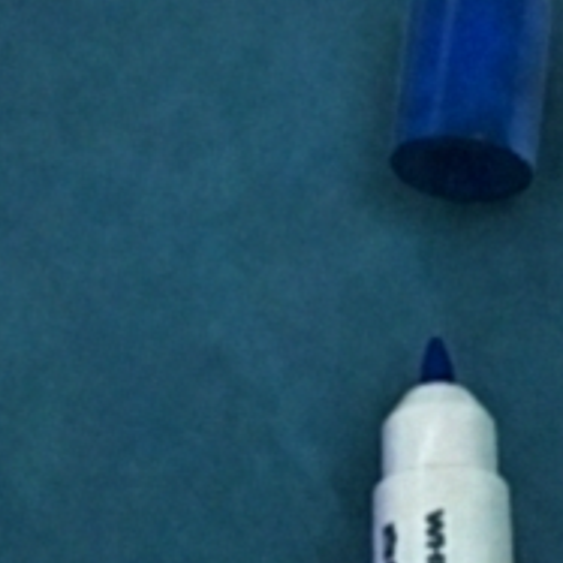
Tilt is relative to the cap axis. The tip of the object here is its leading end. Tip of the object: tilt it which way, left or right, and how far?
7° to the right
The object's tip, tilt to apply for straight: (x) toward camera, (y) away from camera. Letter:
x
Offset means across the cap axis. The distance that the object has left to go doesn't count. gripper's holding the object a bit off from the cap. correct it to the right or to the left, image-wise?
to the right
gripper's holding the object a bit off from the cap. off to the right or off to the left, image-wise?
to the left
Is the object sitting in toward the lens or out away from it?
in
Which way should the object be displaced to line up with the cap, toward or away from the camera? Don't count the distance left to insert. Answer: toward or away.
away
